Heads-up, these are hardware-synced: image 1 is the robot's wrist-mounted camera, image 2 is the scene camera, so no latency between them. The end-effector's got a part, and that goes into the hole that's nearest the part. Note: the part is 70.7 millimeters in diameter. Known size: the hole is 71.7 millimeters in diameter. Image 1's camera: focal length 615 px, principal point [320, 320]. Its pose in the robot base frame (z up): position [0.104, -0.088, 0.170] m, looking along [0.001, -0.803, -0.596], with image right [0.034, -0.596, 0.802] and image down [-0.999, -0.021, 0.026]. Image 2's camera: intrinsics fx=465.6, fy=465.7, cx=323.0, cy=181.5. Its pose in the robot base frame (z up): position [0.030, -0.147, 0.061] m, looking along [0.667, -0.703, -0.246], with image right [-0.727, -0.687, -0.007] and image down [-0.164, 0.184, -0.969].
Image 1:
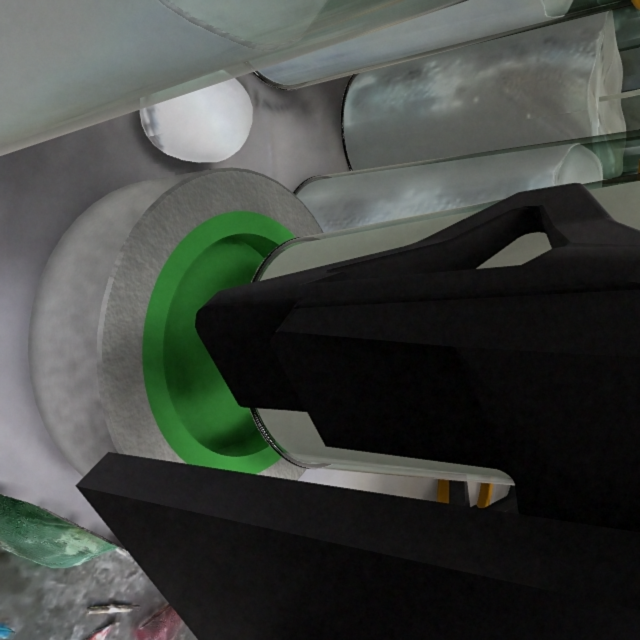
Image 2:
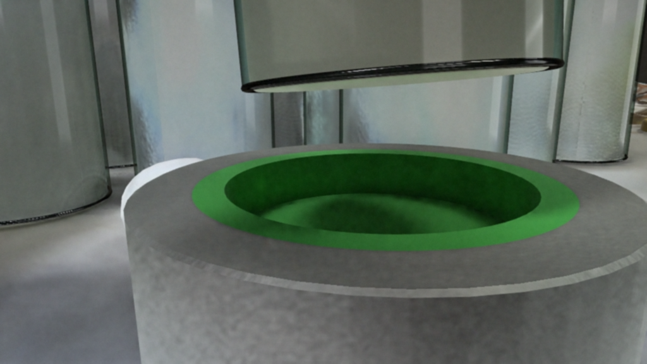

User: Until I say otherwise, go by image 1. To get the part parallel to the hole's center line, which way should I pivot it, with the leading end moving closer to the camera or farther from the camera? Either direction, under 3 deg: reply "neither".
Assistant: neither
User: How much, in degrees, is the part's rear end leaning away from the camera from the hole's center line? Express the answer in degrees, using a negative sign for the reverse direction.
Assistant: 0
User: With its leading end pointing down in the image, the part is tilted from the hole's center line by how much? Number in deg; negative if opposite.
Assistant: 6
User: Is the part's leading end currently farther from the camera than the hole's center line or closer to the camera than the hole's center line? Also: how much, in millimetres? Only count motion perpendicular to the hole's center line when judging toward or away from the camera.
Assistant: farther, 4.8 mm
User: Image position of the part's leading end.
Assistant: [317, 351]
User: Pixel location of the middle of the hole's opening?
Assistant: [251, 344]
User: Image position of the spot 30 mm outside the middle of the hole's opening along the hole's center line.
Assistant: [326, 349]
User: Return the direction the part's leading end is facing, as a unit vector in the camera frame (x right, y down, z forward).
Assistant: [-0.81, 0.07, 0.58]
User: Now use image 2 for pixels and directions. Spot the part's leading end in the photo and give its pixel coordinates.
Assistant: [394, 82]
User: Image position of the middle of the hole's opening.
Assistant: [376, 181]
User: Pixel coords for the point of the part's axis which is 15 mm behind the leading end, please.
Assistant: [391, 15]
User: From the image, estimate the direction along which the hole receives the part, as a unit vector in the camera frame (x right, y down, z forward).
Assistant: [0.01, 0.97, 0.25]
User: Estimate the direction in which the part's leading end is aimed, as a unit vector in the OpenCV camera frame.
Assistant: [0.07, 0.98, 0.17]
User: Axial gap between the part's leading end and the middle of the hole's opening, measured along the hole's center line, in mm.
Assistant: 23.1 mm
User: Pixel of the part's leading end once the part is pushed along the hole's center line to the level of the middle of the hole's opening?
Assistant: [391, 178]
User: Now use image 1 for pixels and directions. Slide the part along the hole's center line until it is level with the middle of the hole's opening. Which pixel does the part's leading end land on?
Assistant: [261, 347]
